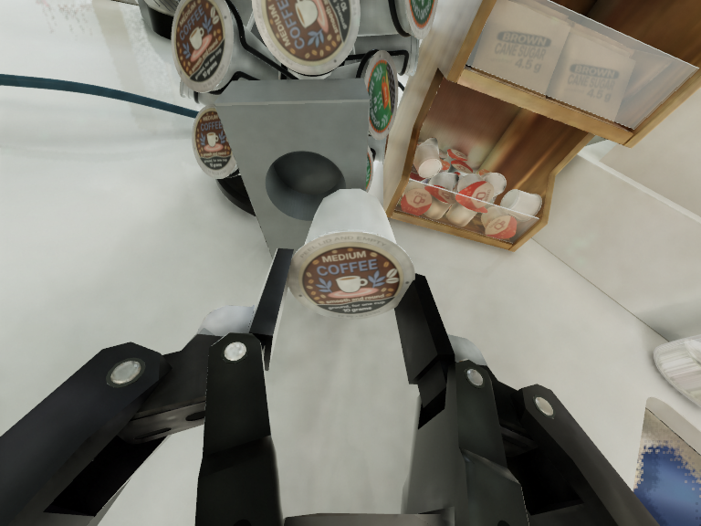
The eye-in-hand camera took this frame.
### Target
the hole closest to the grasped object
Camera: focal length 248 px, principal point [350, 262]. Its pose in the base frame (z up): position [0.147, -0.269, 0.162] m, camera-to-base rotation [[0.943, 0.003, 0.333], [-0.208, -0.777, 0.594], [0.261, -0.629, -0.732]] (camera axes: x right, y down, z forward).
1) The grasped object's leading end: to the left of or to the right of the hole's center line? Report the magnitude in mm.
Right, 23.7 mm

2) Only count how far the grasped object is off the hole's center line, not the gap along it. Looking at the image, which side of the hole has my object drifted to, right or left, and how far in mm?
Right, 23.7 mm

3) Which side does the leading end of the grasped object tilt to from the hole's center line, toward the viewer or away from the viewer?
Away

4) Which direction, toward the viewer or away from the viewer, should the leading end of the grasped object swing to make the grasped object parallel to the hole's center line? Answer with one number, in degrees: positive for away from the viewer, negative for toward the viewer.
-7

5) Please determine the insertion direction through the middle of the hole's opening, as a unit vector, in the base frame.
[0.16, 0.99, 0.00]

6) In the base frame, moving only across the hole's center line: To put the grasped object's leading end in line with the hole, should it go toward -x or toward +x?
-x

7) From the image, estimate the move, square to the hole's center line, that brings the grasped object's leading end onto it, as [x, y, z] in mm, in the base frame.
[-23.9, 3.8, 0.0]

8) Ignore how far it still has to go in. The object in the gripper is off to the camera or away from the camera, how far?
Away from the camera, 4.8 mm.

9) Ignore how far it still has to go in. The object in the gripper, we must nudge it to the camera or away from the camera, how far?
To the camera, 4.8 mm.

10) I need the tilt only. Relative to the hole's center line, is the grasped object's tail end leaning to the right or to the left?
Left

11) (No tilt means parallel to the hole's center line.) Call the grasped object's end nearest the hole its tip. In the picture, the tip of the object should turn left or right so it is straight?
left

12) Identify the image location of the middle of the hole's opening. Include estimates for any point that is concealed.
[306, 190]

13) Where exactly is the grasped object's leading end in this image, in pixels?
[350, 219]

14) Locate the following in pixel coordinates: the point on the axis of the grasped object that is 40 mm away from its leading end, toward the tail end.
[350, 273]

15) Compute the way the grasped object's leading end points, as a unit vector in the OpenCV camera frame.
[0.00, -0.68, 0.73]

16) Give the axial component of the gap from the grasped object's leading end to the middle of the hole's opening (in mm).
19.1 mm

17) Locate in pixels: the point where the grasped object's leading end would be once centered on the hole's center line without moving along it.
[304, 211]

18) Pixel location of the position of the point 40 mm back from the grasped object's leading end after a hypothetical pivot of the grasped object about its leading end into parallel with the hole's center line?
[356, 281]

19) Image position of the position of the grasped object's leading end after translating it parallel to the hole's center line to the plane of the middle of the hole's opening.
[348, 198]
